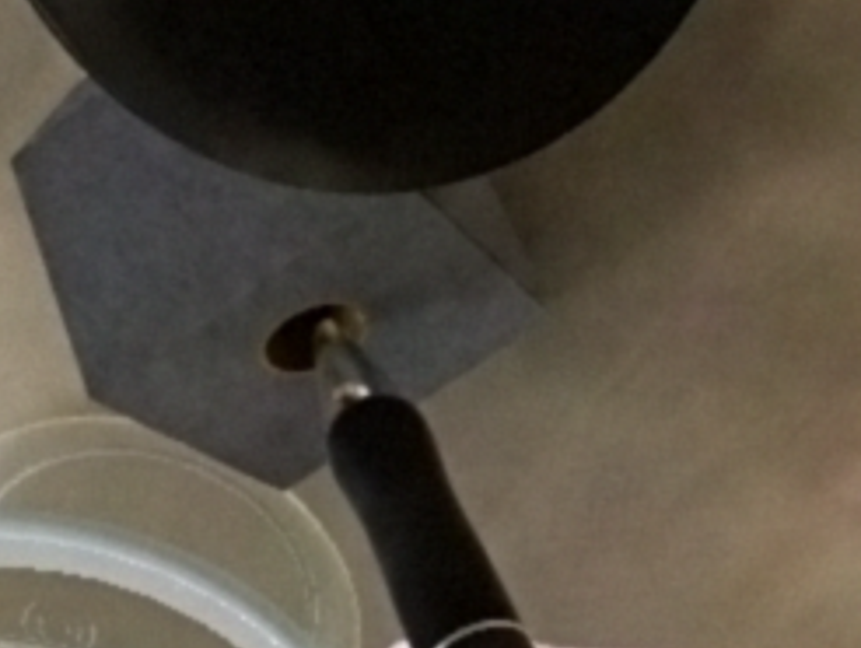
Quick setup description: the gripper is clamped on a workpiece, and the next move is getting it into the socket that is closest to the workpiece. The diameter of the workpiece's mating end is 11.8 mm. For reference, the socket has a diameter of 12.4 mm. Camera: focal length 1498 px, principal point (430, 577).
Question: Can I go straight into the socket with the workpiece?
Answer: No. Tilt the workpiece's rear end 15° further from the camera, pivoting on its leading end. Move the workpiece 1.6 mm to the left and 1.9 mm further from the camera. Then push it straight in.
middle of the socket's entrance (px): (315, 339)
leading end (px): (325, 328)
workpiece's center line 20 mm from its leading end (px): (376, 440)
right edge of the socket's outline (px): (363, 318)
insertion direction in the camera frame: [-0.36, -0.84, 0.40]
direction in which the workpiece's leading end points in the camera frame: [-0.32, -0.71, 0.62]
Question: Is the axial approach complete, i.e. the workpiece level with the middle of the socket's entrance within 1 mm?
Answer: yes
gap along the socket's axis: 0.4 mm
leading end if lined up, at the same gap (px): (316, 341)
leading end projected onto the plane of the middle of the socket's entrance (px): (323, 325)
